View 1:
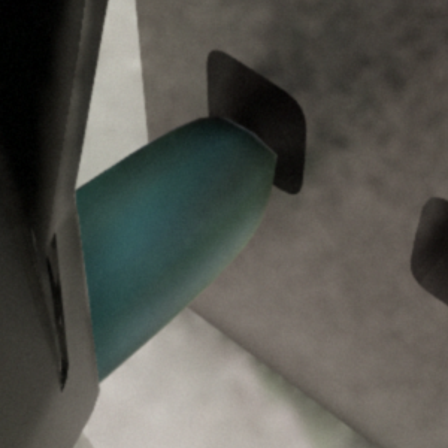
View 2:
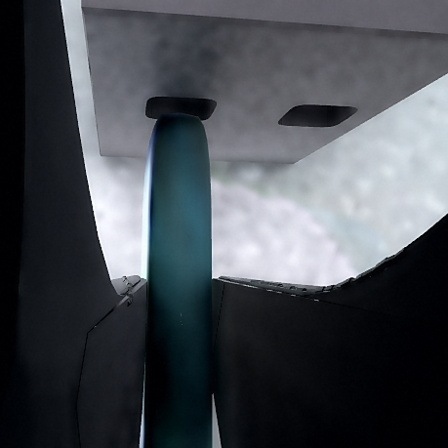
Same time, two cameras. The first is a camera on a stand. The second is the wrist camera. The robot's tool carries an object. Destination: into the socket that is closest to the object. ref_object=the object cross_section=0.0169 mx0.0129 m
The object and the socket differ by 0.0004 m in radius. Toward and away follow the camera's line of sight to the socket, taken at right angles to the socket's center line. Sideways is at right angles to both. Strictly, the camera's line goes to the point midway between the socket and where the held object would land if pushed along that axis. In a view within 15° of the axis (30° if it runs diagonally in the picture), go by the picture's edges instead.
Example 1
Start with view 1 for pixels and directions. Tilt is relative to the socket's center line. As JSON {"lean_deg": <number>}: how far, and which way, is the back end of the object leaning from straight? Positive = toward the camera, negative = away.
{"lean_deg": 8.9}
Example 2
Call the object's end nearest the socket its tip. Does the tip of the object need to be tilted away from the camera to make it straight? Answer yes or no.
no
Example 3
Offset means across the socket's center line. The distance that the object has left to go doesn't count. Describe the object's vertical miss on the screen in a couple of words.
Too far down
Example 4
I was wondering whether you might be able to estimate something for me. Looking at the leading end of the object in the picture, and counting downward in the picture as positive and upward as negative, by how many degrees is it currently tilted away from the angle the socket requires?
+4.6°
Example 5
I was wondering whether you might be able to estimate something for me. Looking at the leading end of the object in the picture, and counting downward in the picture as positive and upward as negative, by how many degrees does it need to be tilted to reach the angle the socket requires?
-4.6°
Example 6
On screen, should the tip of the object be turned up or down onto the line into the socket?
up
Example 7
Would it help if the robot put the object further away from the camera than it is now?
No
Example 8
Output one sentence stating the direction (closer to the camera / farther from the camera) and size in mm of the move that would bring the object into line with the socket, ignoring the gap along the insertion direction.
Move it 5.4 mm closer to the camera.
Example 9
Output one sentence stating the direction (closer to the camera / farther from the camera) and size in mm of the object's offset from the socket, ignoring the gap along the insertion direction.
The object is 5.4 mm farther from the camera.
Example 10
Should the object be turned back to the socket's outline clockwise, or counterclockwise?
counterclockwise
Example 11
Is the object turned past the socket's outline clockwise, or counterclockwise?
clockwise
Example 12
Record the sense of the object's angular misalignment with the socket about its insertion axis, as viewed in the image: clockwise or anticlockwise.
clockwise
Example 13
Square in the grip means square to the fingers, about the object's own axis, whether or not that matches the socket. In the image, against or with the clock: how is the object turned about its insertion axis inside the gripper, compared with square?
with the clock
